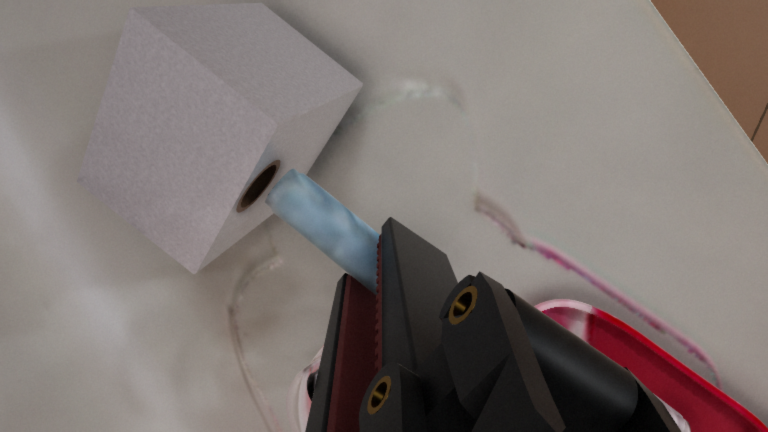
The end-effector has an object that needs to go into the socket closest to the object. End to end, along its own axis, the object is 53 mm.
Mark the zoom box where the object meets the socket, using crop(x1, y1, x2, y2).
crop(190, 120, 380, 310)
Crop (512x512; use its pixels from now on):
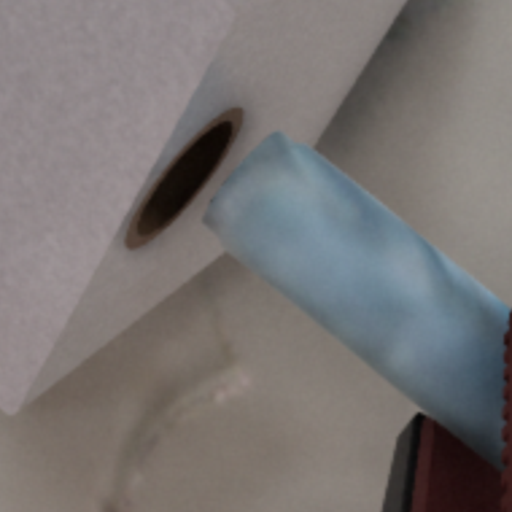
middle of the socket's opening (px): [185, 179]
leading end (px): [238, 174]
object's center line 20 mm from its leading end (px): [373, 283]
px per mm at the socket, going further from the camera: 2.1
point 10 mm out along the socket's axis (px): [253, 233]
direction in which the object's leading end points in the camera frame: [-0.78, -0.63, -0.01]
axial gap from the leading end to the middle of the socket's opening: 4.1 mm
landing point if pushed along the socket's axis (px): [210, 152]
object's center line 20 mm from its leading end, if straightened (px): [373, 282]

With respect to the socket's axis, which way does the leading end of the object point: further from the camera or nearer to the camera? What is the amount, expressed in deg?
0°
